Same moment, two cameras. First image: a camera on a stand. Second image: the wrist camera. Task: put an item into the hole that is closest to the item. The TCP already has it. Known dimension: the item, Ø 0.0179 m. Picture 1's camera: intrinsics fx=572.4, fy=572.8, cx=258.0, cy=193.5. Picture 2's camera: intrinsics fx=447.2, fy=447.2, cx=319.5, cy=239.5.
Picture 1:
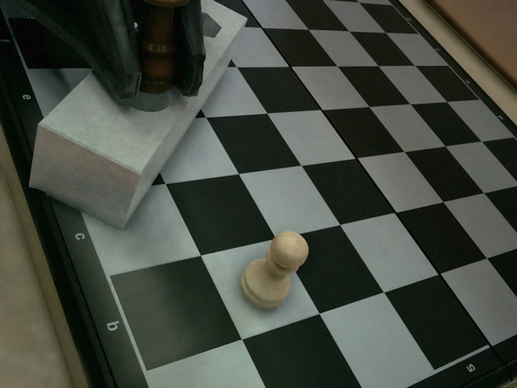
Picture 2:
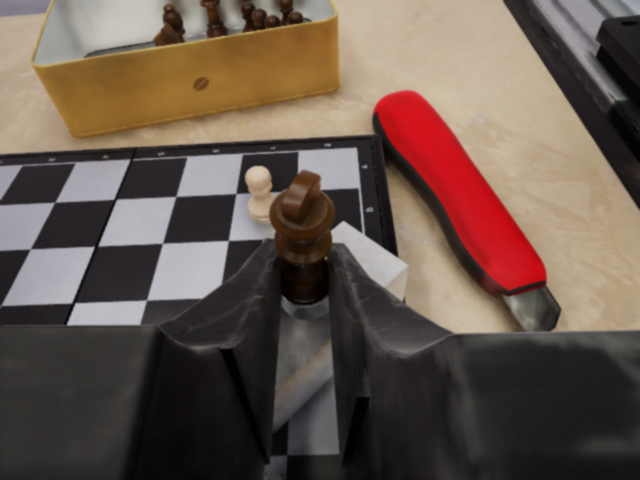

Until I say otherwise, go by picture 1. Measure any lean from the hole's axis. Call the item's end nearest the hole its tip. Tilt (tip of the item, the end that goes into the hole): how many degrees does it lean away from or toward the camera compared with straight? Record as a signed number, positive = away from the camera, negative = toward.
-5°
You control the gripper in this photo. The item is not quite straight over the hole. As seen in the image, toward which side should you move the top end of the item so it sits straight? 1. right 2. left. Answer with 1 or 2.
1
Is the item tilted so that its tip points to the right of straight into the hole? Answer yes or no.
yes
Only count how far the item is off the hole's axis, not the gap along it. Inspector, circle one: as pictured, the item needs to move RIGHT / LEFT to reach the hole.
Left
